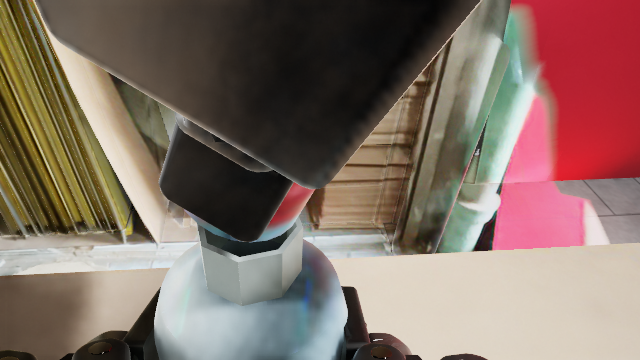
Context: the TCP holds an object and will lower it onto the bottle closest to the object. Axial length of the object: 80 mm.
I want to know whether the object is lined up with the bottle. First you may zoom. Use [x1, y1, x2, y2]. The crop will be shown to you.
[150, 100, 340, 290]
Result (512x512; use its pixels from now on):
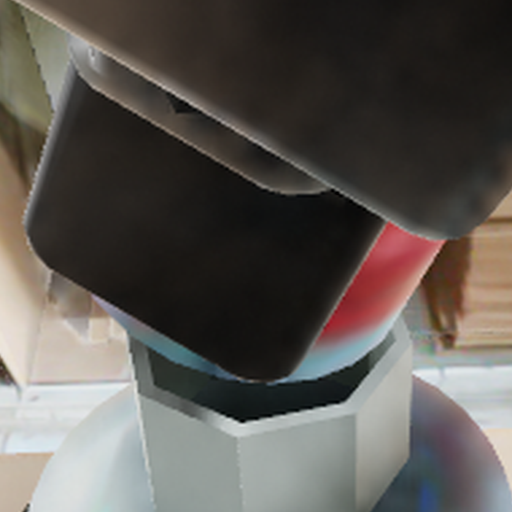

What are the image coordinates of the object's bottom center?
(245, 235)

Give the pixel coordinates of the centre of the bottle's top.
(266, 327)

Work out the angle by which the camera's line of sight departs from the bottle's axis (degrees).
47 degrees

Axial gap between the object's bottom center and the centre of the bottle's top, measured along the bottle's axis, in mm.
8 mm

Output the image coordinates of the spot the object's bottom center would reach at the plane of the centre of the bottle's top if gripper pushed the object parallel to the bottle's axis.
(250, 302)

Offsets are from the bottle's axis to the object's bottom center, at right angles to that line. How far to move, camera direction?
3 mm toward the camera.

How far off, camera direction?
3 mm too far from the camera.

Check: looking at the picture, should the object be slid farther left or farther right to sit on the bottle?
Farther right

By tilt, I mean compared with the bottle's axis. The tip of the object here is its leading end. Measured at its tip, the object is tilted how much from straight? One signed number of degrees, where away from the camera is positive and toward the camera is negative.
+12°

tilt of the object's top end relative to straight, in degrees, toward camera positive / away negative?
+12°

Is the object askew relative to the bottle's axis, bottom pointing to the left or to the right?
Left

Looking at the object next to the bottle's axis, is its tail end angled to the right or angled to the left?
Right

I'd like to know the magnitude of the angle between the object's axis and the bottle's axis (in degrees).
23 degrees
